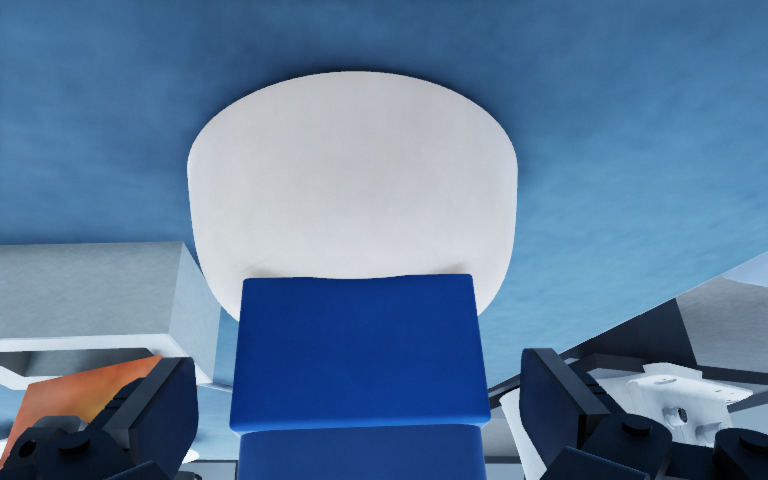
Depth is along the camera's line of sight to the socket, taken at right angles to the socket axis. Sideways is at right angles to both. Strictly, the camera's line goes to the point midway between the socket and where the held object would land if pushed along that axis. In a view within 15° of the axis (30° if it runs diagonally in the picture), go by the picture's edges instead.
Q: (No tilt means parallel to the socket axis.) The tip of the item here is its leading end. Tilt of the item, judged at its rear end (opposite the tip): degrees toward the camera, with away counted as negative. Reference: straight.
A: 12°
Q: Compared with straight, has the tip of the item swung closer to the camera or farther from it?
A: farther
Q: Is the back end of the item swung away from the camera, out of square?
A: No
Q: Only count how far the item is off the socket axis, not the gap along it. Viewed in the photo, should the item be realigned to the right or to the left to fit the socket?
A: Left
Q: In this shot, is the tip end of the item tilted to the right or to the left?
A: It's tilted to the right.
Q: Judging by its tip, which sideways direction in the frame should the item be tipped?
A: Left
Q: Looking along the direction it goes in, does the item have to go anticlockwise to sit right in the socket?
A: No
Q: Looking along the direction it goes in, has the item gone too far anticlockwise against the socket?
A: Yes
